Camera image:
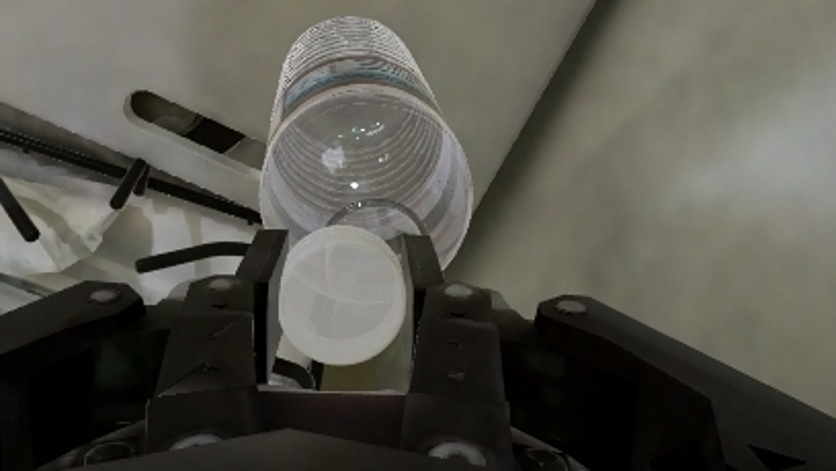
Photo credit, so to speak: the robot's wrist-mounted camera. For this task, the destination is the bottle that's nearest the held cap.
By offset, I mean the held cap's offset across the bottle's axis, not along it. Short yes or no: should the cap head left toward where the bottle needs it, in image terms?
No

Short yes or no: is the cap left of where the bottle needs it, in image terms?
Yes

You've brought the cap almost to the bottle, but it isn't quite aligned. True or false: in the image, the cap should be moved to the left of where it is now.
False

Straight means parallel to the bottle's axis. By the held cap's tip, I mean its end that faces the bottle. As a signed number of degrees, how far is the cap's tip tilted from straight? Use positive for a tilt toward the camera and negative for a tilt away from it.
-12.0°

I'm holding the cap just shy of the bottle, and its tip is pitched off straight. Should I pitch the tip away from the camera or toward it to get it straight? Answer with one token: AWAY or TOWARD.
TOWARD
